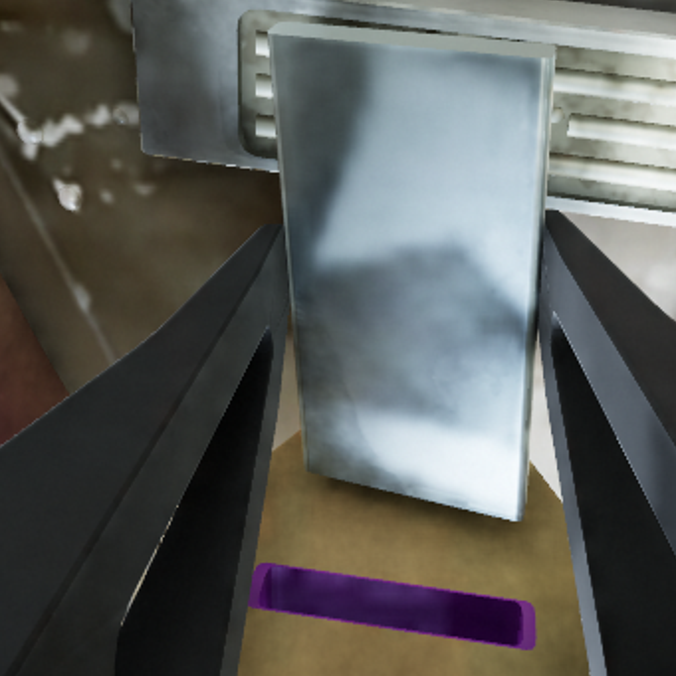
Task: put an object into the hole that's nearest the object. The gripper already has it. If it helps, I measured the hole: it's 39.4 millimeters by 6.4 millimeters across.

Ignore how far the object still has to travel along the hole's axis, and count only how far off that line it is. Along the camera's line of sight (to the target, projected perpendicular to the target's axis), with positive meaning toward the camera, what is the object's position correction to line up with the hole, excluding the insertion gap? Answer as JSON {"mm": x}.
{"mm": 17}
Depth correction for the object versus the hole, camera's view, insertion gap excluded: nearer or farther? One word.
nearer
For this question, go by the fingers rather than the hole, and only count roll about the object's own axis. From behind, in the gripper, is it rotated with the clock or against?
with
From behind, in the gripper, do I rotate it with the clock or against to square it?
against
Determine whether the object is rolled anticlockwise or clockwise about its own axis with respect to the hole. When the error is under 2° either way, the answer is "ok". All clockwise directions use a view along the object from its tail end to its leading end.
clockwise
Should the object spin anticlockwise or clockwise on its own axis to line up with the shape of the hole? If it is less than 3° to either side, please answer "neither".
anticlockwise
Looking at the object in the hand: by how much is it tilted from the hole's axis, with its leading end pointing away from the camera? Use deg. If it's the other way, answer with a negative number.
3
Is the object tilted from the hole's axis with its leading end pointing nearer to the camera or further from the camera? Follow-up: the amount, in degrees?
3° further
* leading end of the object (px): (412, 482)
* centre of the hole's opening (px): (390, 604)
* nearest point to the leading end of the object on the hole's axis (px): (392, 580)
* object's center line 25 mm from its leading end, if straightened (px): (420, 361)
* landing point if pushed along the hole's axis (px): (411, 505)
